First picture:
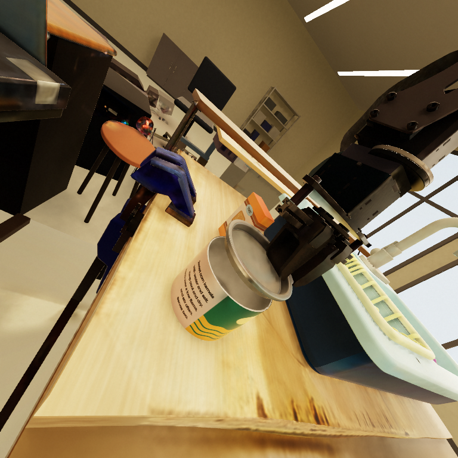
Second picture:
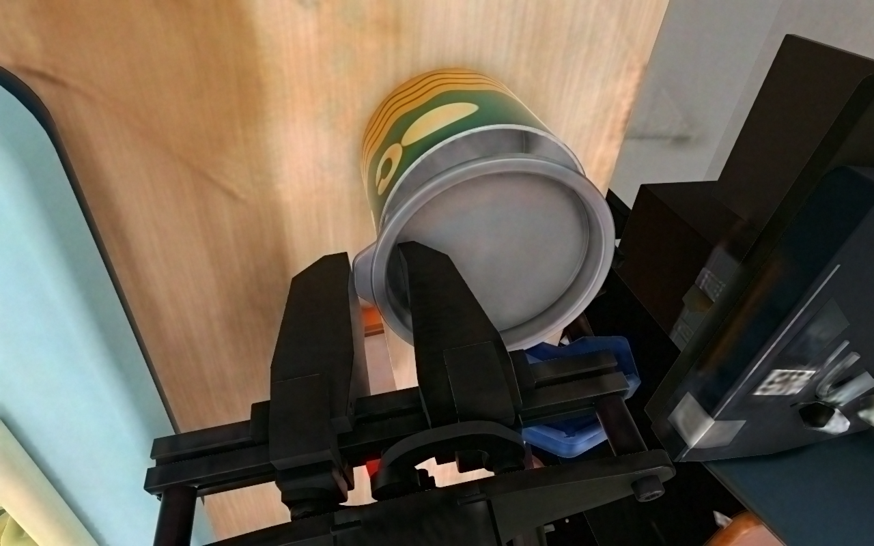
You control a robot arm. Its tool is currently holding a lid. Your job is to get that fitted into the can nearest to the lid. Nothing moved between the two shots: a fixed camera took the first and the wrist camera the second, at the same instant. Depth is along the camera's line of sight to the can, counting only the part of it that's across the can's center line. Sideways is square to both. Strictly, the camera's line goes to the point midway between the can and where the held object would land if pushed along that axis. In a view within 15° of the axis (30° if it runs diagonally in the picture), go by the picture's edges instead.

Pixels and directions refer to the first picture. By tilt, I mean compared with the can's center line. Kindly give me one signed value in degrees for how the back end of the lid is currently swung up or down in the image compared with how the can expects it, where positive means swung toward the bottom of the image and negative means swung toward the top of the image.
+3.4°

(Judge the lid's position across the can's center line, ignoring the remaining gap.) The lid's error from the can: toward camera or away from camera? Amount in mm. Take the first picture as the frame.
Away from camera, 3.1 mm.
